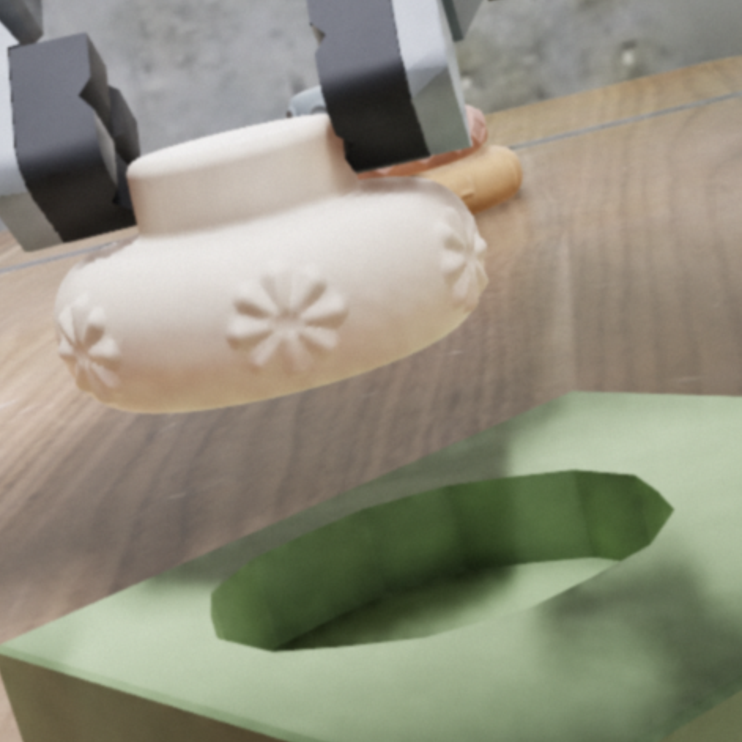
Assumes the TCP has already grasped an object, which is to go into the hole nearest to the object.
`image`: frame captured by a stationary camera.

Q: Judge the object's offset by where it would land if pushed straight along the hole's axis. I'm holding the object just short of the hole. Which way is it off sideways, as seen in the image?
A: Left.
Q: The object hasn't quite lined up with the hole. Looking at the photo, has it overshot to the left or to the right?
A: It has overshot to the left.
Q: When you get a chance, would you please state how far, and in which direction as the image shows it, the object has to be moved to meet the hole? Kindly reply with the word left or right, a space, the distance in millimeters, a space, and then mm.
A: right 11.0 mm
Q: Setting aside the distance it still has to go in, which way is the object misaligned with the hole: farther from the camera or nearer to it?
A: Farther
